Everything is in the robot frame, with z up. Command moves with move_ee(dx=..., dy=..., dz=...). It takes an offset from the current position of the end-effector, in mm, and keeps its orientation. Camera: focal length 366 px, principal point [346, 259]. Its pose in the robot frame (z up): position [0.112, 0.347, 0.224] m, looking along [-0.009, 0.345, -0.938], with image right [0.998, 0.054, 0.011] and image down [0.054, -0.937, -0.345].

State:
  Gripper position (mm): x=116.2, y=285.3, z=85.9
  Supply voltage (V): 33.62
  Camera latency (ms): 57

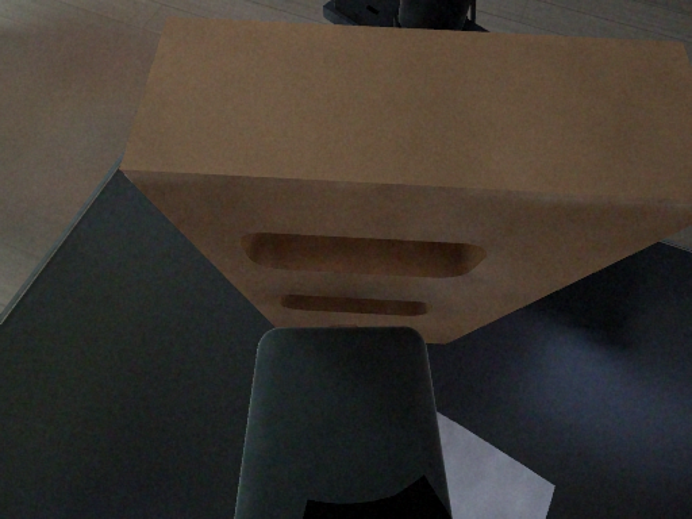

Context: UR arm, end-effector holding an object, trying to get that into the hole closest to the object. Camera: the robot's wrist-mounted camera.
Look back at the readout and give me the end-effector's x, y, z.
x=116.2, y=285.3, z=85.9
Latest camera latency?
57 ms
